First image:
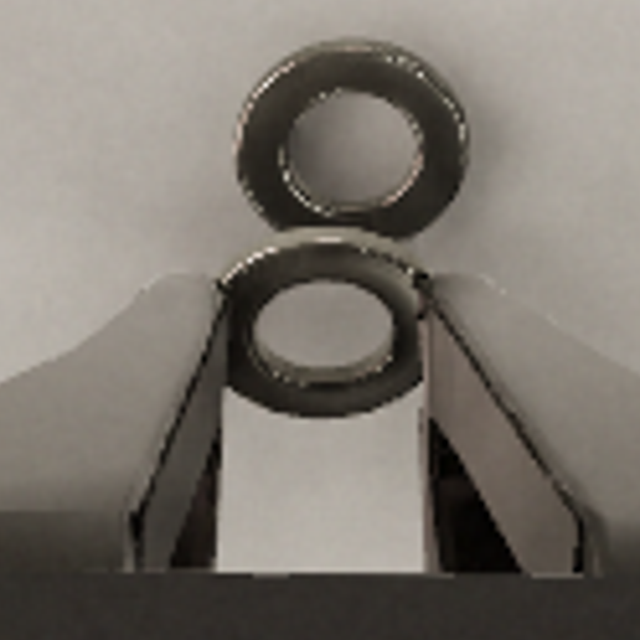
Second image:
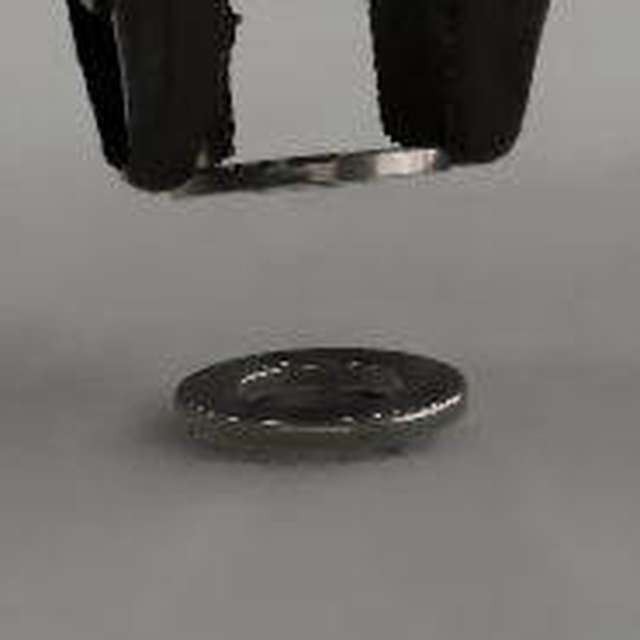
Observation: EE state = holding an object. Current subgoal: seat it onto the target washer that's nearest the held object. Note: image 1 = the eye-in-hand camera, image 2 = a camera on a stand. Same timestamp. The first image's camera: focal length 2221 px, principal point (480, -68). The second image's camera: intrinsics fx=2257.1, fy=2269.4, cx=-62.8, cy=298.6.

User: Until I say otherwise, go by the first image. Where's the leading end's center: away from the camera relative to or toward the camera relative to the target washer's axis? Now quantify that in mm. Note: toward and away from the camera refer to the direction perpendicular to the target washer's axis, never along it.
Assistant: 8.3 mm away
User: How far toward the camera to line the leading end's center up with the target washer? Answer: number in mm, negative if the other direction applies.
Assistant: +8.3
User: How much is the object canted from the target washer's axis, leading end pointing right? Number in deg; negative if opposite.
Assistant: +1
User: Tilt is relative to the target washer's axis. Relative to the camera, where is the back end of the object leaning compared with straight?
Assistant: Away from the camera
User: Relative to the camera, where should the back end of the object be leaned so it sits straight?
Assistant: Toward the camera
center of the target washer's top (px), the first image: (352, 154)
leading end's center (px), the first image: (324, 317)
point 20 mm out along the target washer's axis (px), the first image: (359, 281)
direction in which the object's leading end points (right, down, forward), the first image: [-0.06, -0.56, 0.82]
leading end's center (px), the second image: (308, 188)
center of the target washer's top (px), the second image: (318, 381)
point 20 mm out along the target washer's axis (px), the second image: (305, 84)
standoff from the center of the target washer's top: 11.5 mm
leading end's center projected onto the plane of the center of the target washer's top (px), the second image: (315, 348)
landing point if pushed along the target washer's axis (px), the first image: (322, 243)
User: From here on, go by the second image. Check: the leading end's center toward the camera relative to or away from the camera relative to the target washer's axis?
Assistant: away
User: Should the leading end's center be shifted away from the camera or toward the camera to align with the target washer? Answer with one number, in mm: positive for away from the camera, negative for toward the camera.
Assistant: -8.8
